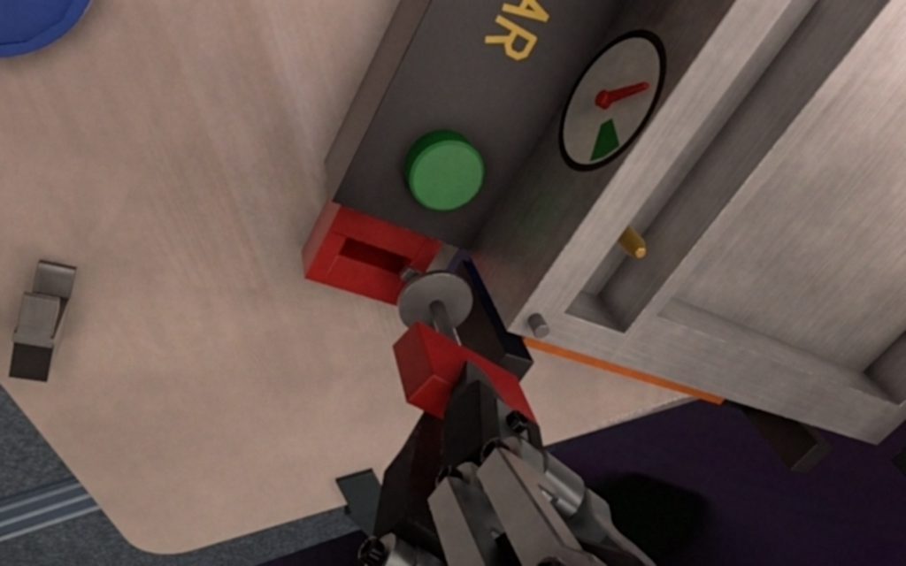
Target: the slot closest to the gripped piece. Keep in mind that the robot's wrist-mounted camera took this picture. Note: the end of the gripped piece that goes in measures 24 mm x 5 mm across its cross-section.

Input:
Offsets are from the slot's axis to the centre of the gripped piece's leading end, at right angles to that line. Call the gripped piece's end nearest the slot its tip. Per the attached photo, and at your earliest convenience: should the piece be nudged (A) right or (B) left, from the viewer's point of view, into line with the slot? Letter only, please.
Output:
B
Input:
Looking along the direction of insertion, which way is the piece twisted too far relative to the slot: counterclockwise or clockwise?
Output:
clockwise
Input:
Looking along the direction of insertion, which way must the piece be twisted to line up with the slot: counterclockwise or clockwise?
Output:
counterclockwise
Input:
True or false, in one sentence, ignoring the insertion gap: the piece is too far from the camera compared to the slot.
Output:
True, it is too far from the camera.
